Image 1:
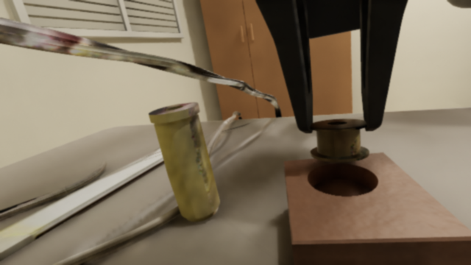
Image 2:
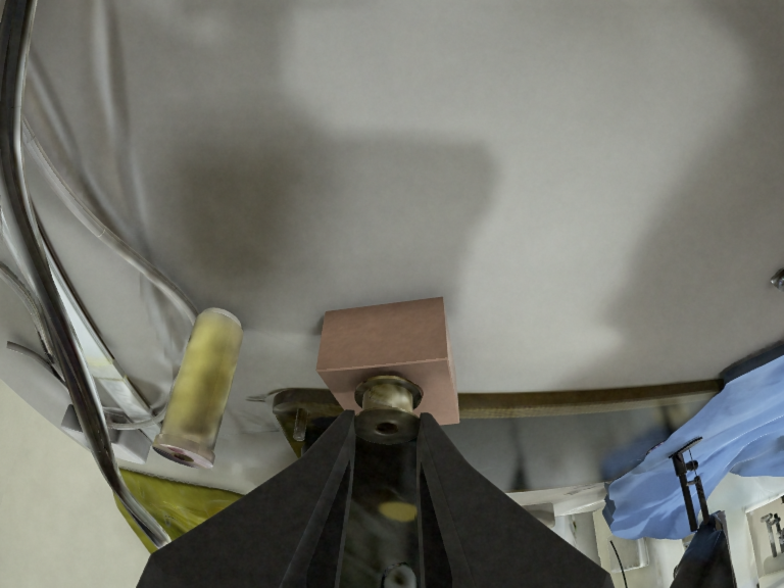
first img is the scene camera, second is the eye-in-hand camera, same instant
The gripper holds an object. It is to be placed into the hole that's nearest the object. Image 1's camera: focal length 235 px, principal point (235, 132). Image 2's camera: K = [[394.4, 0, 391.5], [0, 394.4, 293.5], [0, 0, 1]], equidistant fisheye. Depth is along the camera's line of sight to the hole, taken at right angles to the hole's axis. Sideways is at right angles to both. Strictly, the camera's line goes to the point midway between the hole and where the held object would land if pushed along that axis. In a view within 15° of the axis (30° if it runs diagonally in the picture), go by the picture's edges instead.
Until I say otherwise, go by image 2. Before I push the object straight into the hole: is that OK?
Not yet. Swing the object's rear end 7° further from the camera, pivoting on its leading end. Move the object 0.92 cm further from the camera. Then slide it straight in.
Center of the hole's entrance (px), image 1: (340, 177)
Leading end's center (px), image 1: (338, 153)
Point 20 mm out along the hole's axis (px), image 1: (338, 123)
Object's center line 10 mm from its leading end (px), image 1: (337, 127)
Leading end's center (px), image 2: (388, 395)
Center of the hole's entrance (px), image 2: (389, 394)
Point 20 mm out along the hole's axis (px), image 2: (387, 451)
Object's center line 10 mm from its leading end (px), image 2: (387, 423)
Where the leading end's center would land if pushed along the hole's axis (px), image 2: (388, 380)
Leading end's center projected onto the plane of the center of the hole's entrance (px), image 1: (339, 165)
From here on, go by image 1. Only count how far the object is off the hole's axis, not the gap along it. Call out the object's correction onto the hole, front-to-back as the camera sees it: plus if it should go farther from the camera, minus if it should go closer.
-9.2 mm
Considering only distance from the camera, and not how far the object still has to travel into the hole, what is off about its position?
It is too far from the camera
